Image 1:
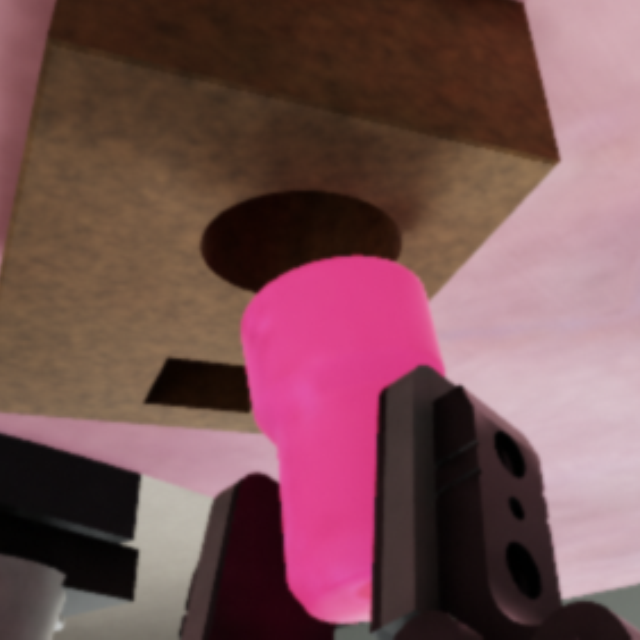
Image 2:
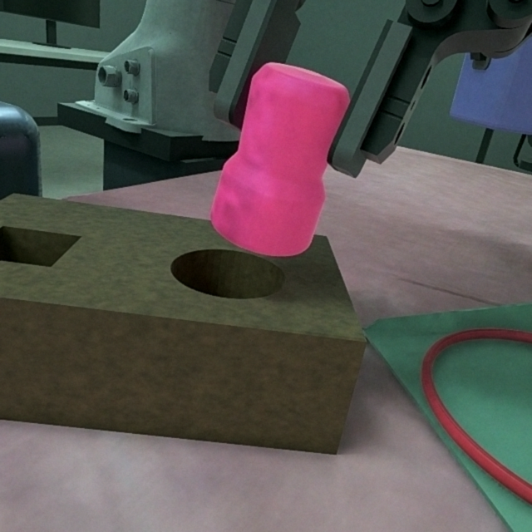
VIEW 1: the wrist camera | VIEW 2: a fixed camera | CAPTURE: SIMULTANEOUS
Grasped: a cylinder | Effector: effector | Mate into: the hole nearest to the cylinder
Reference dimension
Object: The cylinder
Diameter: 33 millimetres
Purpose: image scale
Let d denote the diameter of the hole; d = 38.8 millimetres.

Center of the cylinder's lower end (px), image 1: [333, 307]
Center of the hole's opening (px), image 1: [302, 248]
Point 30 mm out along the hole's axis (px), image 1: [303, 396]
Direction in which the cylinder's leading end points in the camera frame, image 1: [-0.24, -0.72, 0.65]
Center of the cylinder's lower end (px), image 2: [259, 231]
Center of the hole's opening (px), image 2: [229, 271]
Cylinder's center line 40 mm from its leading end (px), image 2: [297, 106]
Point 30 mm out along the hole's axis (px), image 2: [240, 184]
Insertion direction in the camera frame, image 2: [-0.15, 0.91, 0.39]
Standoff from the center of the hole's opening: 16 mm
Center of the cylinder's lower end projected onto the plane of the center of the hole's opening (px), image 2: [252, 278]
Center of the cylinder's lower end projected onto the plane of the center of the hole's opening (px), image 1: [331, 229]
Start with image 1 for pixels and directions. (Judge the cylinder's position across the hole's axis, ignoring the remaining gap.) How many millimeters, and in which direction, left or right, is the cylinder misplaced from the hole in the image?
5 mm, right
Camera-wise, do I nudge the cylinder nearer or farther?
farther
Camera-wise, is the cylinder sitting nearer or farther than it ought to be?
nearer
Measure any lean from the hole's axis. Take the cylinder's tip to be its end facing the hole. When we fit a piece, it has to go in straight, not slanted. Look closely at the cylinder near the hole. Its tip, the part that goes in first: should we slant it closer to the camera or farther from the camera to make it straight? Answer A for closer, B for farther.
A
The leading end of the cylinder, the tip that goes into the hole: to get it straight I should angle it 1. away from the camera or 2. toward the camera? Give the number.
2
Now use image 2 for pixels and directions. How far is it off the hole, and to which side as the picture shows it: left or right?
8 mm to the right
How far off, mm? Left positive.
-8 mm
